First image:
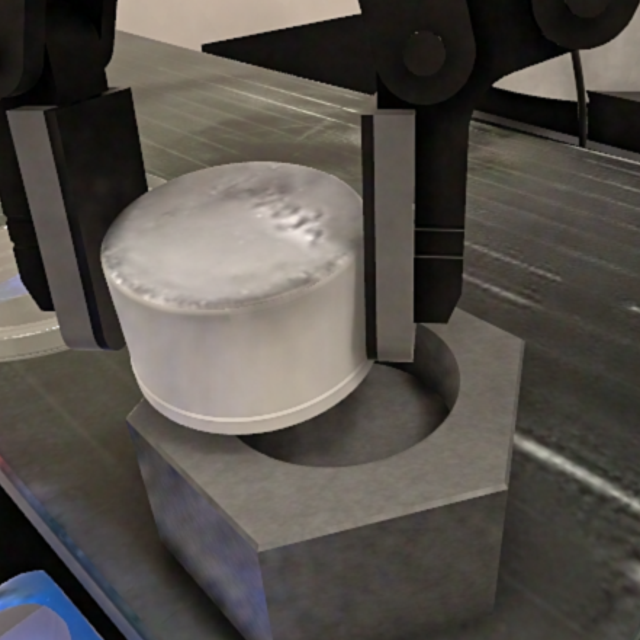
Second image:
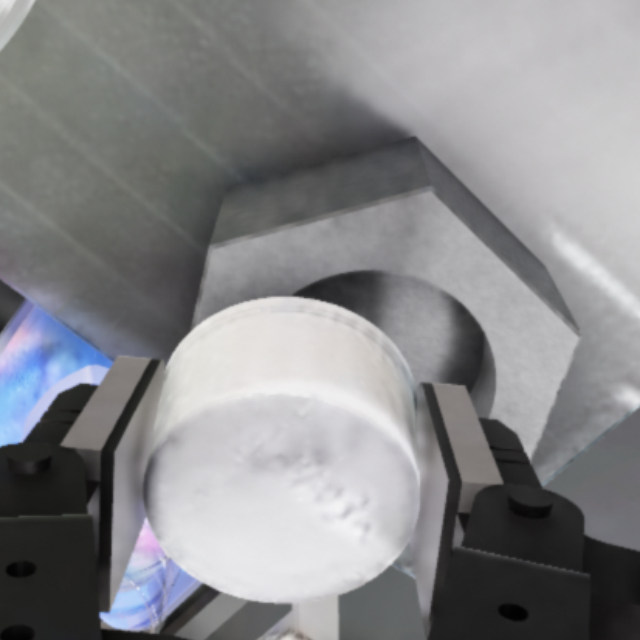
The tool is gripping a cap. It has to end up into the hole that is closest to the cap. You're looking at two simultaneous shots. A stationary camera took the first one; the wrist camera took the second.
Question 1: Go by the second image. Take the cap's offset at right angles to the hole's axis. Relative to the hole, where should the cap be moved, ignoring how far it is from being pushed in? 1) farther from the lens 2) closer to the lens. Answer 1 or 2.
1

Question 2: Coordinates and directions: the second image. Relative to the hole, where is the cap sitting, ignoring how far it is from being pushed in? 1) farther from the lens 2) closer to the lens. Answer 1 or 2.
2

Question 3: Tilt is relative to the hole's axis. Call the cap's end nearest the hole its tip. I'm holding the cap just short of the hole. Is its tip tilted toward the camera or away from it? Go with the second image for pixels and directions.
Toward the camera.

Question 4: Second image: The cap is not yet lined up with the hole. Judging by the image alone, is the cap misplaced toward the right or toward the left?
Toward the left

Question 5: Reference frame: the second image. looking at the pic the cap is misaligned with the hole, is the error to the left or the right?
to the left
